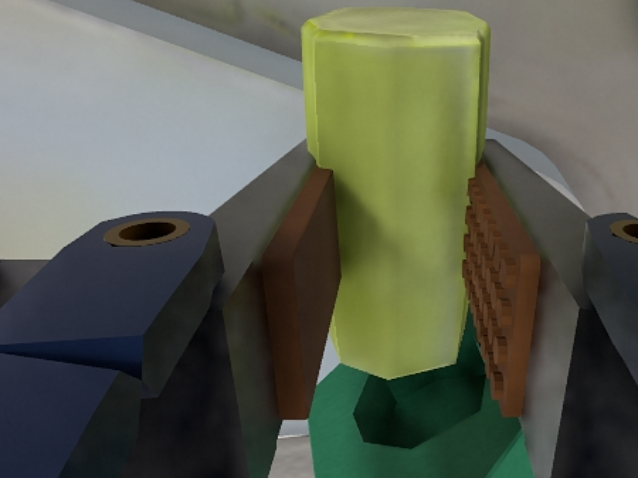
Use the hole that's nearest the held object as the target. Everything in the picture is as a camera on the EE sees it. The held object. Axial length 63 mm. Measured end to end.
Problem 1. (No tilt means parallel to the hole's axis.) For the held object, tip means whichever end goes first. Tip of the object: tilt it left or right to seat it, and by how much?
Right by 21°
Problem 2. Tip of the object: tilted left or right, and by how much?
Left by 21°
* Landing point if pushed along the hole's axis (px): (421, 376)
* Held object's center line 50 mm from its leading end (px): (401, 106)
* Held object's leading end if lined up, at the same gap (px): (397, 343)
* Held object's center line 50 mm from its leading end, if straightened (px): (289, 124)
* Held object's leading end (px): (398, 333)
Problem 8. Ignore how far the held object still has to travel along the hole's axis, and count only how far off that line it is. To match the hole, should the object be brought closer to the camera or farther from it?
Closer
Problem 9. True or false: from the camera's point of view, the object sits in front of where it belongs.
False
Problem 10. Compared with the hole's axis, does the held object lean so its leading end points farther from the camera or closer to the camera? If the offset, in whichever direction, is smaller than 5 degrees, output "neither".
Farther
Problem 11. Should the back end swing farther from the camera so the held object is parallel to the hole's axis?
Yes
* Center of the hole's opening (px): (420, 386)
